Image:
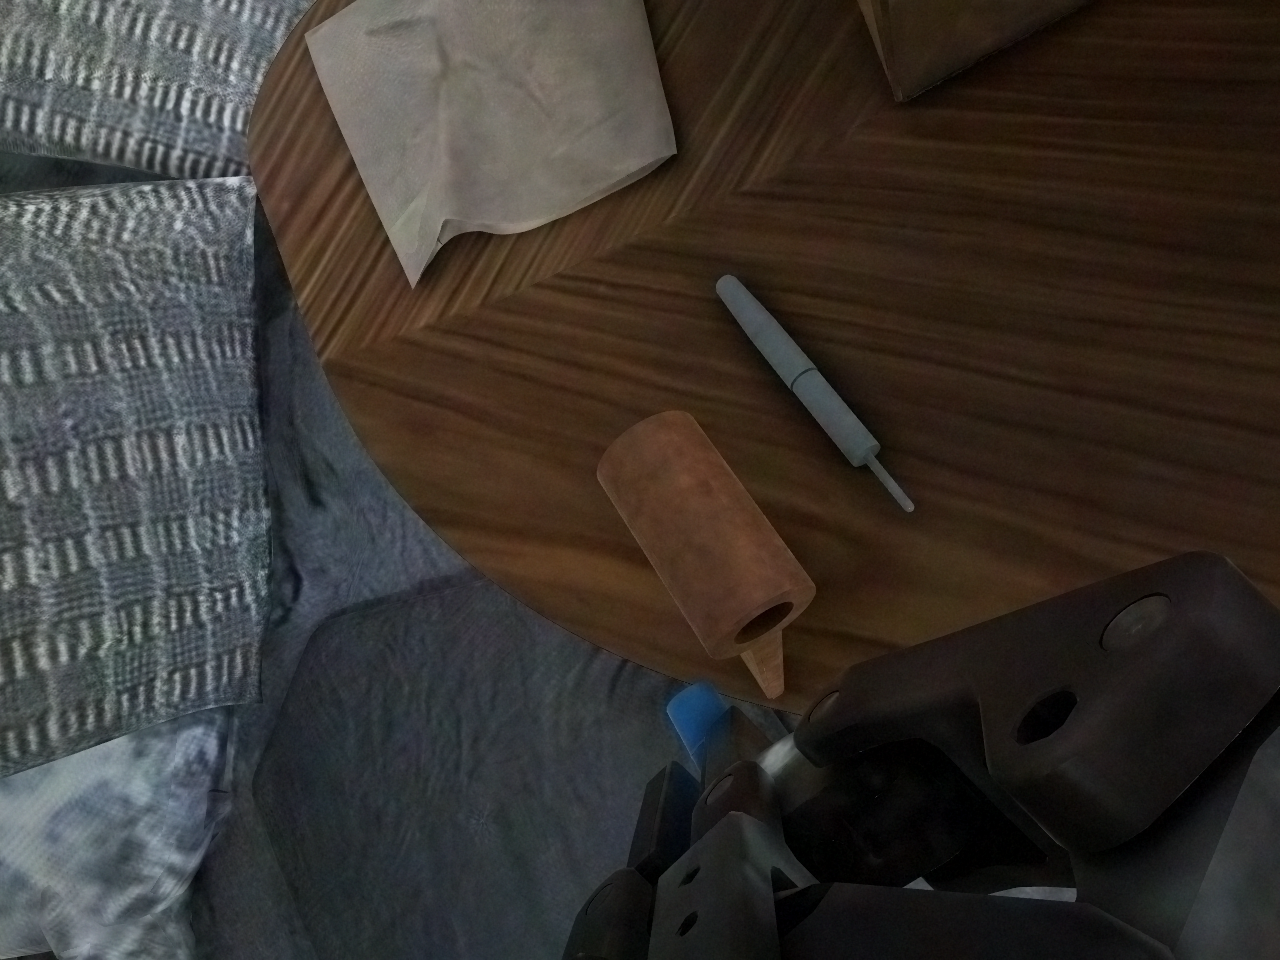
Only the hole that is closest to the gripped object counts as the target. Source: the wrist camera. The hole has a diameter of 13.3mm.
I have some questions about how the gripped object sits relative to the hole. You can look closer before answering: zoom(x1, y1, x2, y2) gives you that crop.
zoom(480, 560, 830, 910)
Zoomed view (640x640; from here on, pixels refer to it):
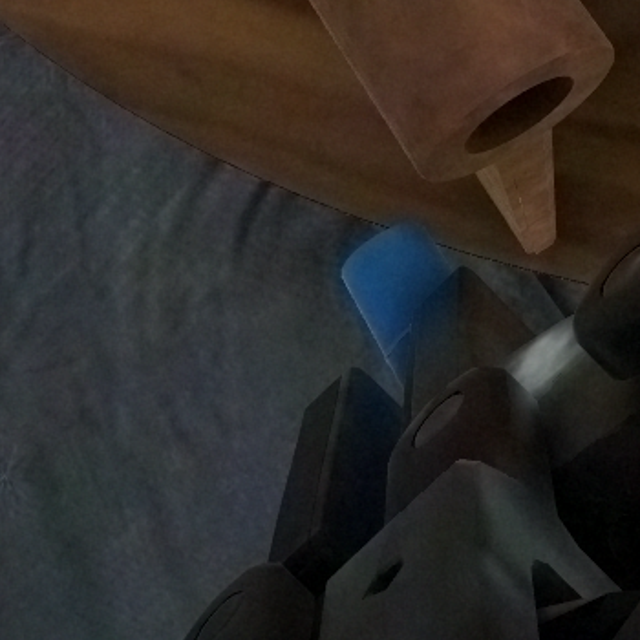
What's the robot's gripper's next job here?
Swing the gripped object's rear end 6 deg away from the camera, pivoting on its leading end. Move the gripped object 20 mm right and 8 mm towards the camera. Then push it straight in.
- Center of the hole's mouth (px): (519, 115)
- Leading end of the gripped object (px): (382, 250)
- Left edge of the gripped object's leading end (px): (341, 277)
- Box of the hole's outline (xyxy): [464, 76, 573, 153]
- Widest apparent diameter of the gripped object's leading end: 97 px
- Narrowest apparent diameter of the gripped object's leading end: 34 px
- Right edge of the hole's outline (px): (573, 80)
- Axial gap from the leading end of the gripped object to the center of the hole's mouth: 2 mm
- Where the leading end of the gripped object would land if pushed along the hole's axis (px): (372, 235)
